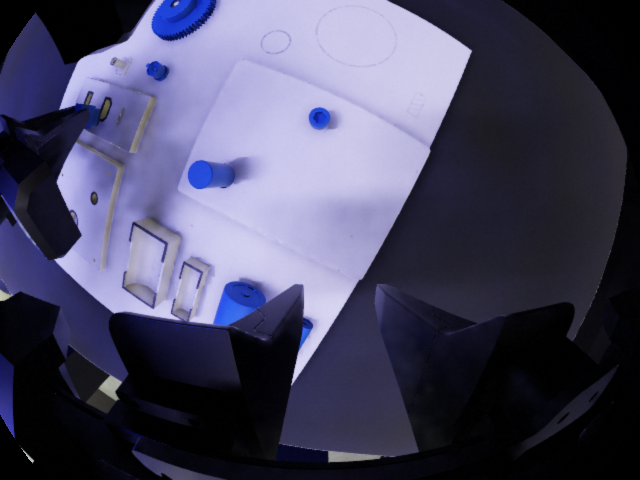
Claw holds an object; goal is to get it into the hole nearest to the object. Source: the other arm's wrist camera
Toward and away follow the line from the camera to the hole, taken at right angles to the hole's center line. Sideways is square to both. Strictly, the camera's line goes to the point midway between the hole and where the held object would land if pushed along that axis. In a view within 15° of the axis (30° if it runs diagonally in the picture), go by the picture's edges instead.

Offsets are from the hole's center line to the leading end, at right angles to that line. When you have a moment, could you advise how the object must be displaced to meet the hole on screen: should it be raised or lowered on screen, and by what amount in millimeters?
Raised, 9 mm
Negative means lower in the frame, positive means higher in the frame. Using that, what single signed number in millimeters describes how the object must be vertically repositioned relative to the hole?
+9 mm
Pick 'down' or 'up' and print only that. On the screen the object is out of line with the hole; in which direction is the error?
down
